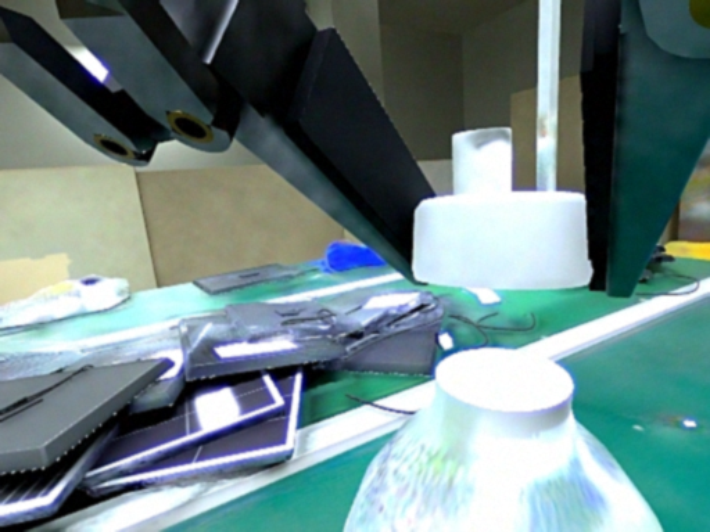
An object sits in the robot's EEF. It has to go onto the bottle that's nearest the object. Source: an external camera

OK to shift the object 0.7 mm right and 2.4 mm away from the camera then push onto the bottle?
Not yet. Tilt the object's back end 8 deg toward the camera, pivoting on its bottom. Then make that move, and guide it straight on.
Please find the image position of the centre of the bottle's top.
(500, 375)
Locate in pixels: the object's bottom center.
(495, 278)
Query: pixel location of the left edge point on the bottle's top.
(435, 369)
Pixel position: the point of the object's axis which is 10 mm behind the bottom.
(496, 232)
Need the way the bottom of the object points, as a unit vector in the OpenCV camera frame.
[0.01, 1.00, 0.08]
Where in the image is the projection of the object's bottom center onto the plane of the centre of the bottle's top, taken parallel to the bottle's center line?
(497, 379)
